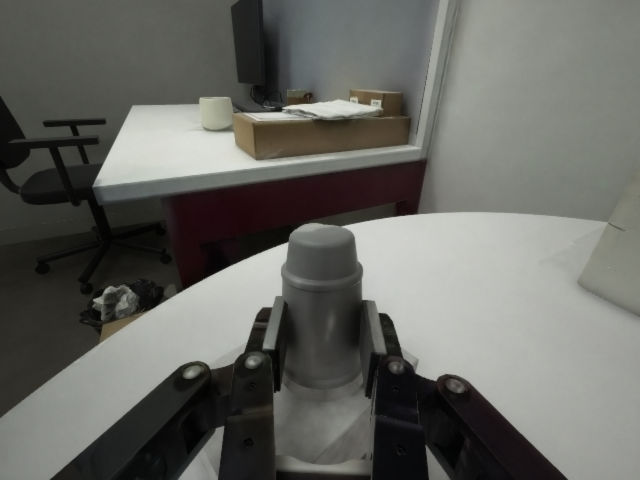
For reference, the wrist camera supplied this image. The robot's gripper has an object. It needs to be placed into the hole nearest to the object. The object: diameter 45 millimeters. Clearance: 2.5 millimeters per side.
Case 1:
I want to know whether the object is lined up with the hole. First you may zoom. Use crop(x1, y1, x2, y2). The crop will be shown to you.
crop(110, 130, 460, 480)
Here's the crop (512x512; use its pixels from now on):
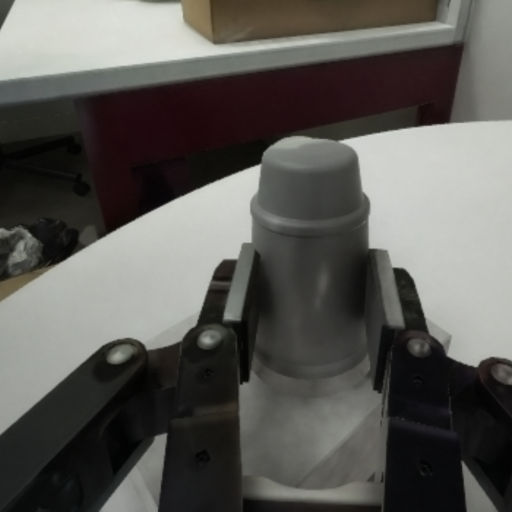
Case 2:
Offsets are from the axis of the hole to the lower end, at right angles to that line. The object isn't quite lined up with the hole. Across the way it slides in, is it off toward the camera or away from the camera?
toward
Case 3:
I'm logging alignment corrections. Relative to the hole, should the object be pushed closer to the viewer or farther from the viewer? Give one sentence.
It should be pushed farther from the viewer.
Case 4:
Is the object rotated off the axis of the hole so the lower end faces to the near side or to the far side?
near side
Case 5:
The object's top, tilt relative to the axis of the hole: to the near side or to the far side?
far side
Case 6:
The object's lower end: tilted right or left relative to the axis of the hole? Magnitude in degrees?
0.6° right
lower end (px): (310, 332)
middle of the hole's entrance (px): (310, 333)
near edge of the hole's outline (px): (308, 398)
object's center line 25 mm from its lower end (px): (311, 271)
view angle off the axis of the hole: 40.0°
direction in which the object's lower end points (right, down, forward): [-0.01, 0.94, 0.33]
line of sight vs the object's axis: 49.3°
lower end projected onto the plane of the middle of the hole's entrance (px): (309, 343)
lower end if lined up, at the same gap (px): (310, 323)
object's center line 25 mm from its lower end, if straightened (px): (311, 279)
